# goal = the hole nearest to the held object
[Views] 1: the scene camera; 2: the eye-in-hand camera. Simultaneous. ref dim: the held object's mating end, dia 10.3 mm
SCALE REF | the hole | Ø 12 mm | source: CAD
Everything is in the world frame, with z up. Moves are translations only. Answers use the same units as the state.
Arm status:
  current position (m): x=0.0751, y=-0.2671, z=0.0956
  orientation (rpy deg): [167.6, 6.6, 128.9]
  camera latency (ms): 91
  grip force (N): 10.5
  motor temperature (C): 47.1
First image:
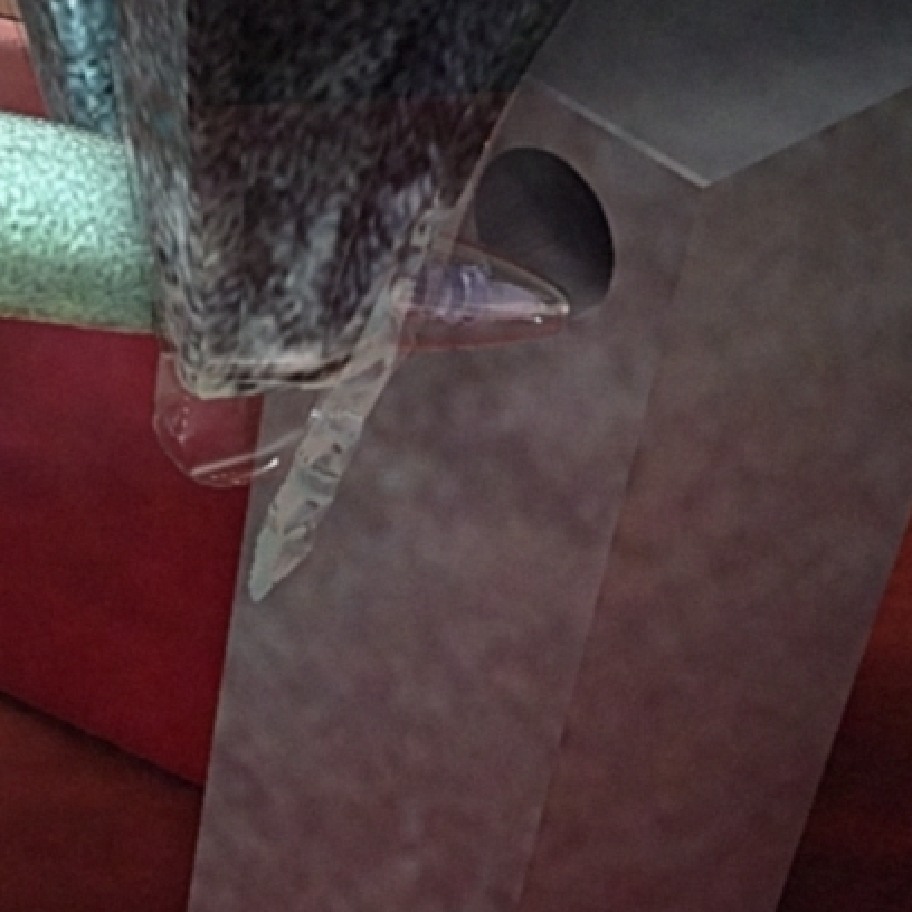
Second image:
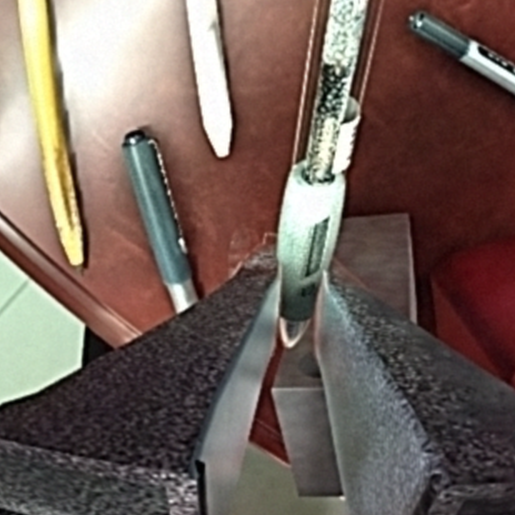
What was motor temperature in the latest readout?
47.1 C
